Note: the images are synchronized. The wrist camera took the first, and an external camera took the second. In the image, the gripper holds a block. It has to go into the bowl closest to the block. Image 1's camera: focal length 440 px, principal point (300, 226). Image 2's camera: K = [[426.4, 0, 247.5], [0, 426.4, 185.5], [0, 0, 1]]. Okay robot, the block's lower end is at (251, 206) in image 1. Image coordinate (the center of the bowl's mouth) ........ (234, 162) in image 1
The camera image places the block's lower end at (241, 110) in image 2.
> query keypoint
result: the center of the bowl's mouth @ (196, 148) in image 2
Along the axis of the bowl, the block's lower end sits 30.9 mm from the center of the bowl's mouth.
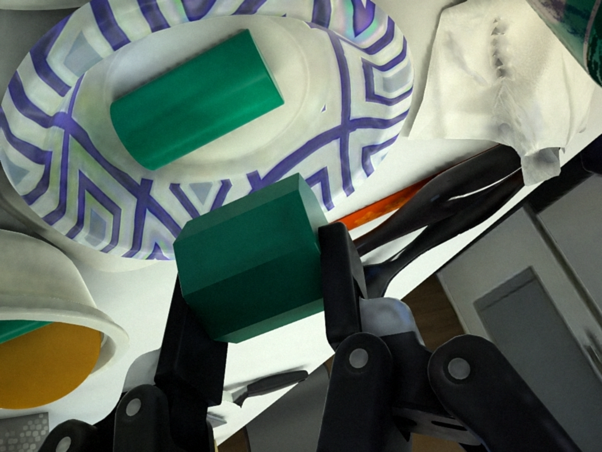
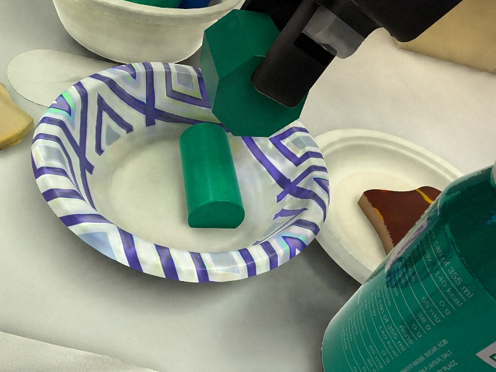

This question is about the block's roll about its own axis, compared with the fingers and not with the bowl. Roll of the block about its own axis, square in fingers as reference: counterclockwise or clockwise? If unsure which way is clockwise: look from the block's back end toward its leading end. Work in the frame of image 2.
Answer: Clockwise
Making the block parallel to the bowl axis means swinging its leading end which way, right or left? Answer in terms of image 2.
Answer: Left
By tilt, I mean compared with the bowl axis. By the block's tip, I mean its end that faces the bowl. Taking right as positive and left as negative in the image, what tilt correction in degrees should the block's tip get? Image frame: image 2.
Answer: -3°
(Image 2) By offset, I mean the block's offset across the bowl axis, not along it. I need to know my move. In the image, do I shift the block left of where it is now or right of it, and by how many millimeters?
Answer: Left of it, 16 mm
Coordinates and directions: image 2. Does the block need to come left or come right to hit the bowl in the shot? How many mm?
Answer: Left, 16 mm
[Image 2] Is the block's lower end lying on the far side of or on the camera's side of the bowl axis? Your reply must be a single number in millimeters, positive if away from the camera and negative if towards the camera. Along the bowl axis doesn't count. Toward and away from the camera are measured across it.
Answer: 0
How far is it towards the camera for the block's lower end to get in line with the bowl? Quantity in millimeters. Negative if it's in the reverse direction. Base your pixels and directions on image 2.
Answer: 0
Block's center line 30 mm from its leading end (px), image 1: (275, 291)
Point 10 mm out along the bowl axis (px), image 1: (241, 182)
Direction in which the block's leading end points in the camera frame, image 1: [-0.29, -0.87, 0.39]
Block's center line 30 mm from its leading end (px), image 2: (256, 51)
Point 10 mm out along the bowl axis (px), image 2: (200, 133)
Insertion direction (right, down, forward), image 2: [-0.27, 0.68, 0.68]
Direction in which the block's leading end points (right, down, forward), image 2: [-0.22, 0.70, 0.68]
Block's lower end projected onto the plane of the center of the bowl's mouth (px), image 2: (226, 157)
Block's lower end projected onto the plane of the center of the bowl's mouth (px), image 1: (229, 135)
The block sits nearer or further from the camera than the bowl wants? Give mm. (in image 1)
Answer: Nearer, 16 mm.
